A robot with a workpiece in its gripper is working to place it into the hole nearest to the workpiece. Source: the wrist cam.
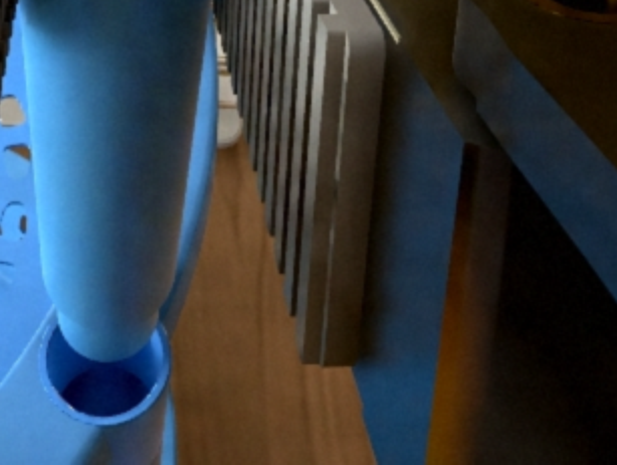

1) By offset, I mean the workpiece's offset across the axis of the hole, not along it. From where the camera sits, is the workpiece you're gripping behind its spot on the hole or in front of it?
Behind
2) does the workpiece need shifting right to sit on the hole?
no
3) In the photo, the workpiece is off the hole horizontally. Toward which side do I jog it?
The left side
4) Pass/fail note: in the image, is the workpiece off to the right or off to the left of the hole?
Off to the right
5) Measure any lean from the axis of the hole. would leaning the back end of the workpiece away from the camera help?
yes
